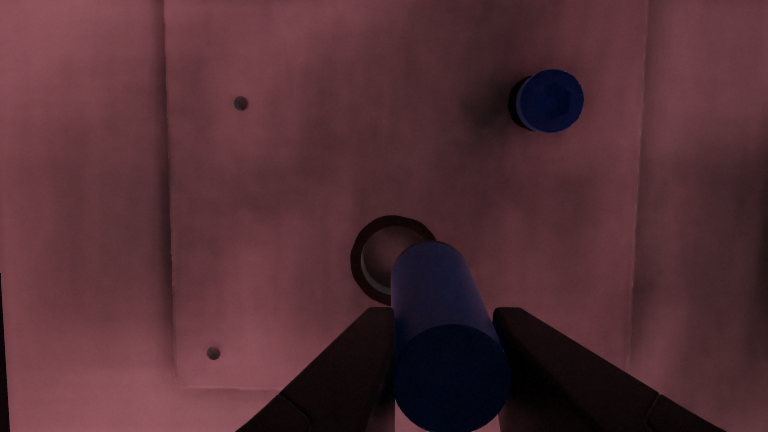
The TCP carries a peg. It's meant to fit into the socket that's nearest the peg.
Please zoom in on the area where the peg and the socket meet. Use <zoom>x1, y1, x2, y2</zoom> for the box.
<zoom>310, 140, 600, 430</zoom>
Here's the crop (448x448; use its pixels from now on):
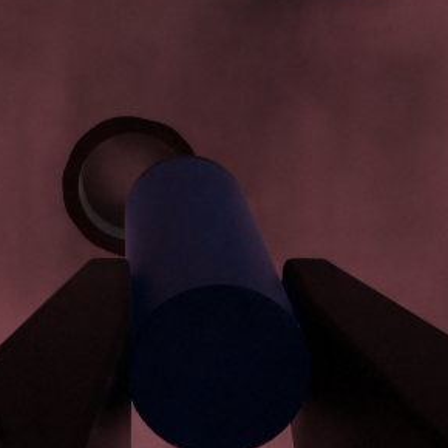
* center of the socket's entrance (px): (133, 187)
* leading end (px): (185, 213)
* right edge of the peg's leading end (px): (246, 213)
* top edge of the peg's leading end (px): (186, 153)
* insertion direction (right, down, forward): [0.05, -0.12, 0.99]
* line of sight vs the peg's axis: 16°

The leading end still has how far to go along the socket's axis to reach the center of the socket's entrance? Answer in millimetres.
Unclear from nearly end-on: about 16 to 33 mm. A look from the side would help.
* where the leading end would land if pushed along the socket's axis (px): (183, 180)
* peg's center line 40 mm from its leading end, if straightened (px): (191, 302)

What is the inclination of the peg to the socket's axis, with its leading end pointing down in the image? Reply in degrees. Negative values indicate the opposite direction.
-4

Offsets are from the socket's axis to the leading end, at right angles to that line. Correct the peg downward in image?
Yes

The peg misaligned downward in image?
No

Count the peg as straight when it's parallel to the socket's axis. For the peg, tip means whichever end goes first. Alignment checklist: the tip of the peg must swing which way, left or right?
right
